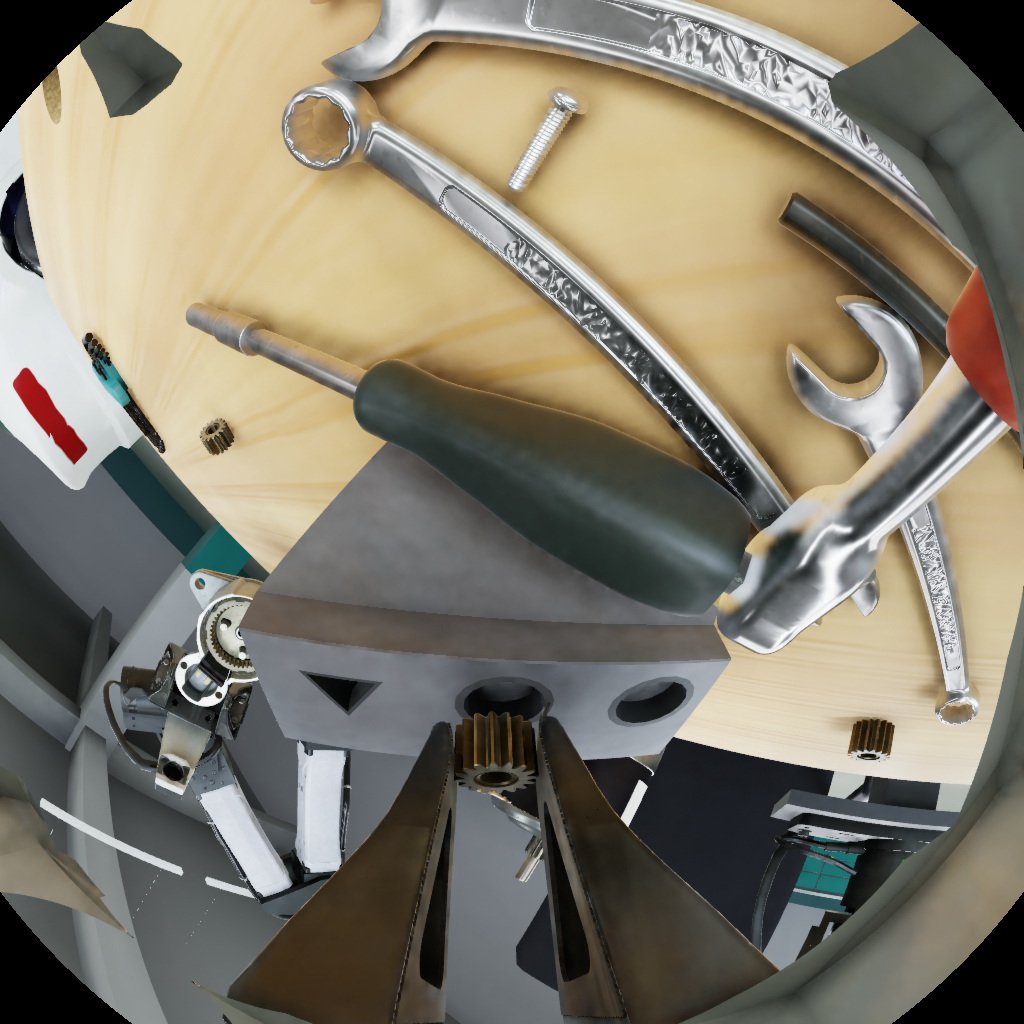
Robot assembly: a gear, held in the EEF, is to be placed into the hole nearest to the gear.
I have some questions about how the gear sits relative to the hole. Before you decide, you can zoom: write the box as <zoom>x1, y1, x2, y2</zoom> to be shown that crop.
<zoom>370, 660, 560, 850</zoom>
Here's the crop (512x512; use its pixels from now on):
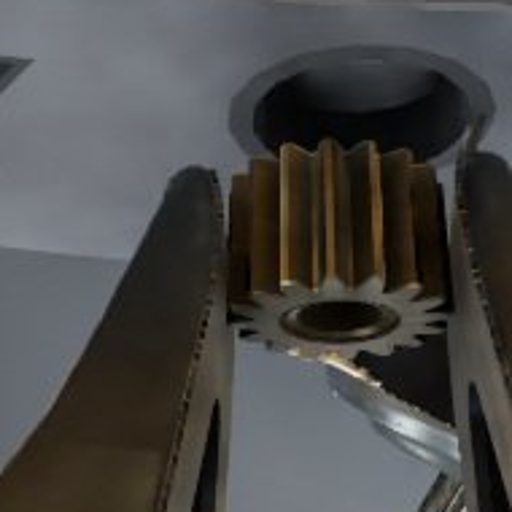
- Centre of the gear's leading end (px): [335, 189]
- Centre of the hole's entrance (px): [362, 121]
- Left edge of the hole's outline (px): [252, 125]
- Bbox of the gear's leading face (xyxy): [229, 137, 441, 235]
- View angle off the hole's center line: 57.4 degrees
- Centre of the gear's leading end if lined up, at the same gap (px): [366, 199]
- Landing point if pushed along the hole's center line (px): [332, 111]
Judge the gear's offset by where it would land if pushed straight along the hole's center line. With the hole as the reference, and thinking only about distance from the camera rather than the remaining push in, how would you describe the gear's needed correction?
Further from the camera
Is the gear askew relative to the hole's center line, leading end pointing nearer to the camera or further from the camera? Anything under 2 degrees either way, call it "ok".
ok
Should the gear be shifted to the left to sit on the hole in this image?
No
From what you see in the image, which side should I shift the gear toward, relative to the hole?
The right
